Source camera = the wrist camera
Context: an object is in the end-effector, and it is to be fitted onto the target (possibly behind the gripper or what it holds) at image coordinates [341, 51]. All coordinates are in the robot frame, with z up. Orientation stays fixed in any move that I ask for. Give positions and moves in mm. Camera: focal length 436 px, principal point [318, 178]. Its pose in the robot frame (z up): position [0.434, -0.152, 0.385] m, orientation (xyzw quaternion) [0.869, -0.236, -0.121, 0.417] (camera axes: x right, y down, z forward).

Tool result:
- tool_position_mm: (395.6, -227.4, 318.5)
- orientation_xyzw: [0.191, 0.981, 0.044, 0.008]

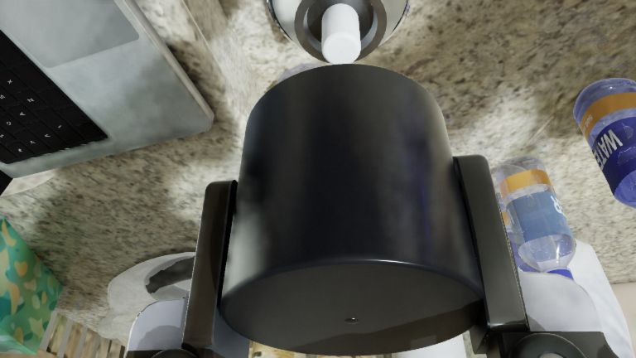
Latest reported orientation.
[0.191, 0.981, 0.044, 0.008]
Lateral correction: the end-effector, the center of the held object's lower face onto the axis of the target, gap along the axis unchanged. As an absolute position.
(397.2, -224.0, 318.5)
